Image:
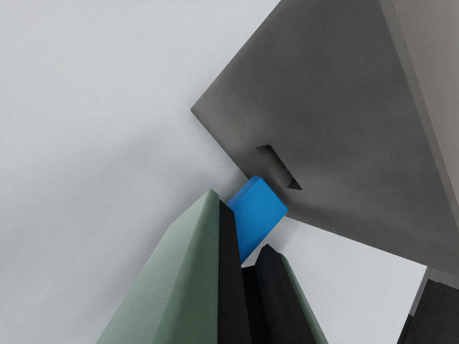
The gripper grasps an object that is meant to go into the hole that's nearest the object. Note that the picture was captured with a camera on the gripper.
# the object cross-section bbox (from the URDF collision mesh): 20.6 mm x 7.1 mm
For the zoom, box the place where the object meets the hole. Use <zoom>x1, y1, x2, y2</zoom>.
<zoom>180, 120, 340, 280</zoom>
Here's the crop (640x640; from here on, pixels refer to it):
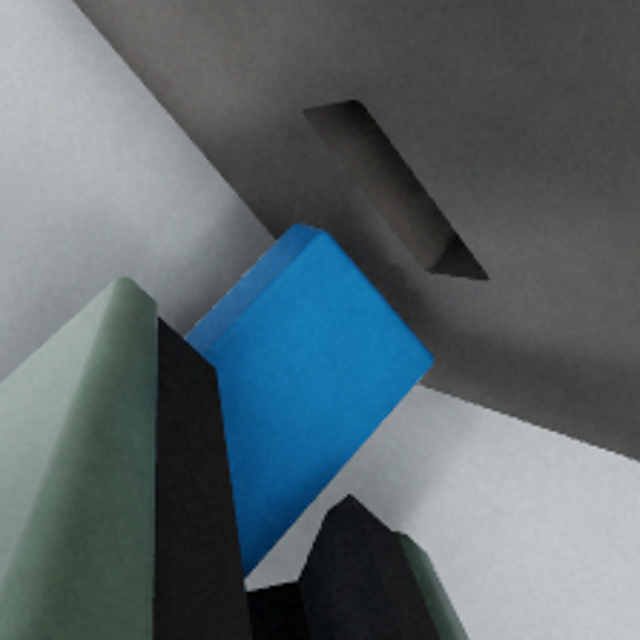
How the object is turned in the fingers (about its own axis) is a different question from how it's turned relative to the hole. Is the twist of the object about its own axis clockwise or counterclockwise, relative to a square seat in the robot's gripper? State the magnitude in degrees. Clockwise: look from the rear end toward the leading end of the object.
2.3 degrees clockwise
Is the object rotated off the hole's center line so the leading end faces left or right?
Right
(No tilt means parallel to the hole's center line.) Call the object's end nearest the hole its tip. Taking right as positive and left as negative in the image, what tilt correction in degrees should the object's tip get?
-3.7°
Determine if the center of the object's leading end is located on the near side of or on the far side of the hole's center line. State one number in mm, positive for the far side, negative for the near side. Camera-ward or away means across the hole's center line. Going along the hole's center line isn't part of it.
14.7
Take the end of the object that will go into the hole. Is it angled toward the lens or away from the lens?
Toward the lens
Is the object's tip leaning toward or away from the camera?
It's leaning toward the camera.
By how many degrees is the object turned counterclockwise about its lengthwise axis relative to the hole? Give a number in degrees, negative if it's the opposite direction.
2.2
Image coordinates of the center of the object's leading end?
(367, 289)
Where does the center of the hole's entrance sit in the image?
(395, 195)
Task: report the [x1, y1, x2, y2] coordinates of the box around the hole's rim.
[299, 99, 492, 282]
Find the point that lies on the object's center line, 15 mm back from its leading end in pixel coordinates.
(273, 392)
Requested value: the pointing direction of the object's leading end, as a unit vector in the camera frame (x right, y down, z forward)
[0.69, -0.70, 0.17]
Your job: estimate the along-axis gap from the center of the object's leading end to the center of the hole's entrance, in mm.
3.5
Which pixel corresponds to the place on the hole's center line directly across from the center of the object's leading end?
(373, 222)
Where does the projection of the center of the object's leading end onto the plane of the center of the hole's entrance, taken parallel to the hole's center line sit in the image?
(385, 266)
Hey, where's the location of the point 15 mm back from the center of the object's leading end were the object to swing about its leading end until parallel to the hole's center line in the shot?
(281, 397)
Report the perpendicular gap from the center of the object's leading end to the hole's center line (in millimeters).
15.1
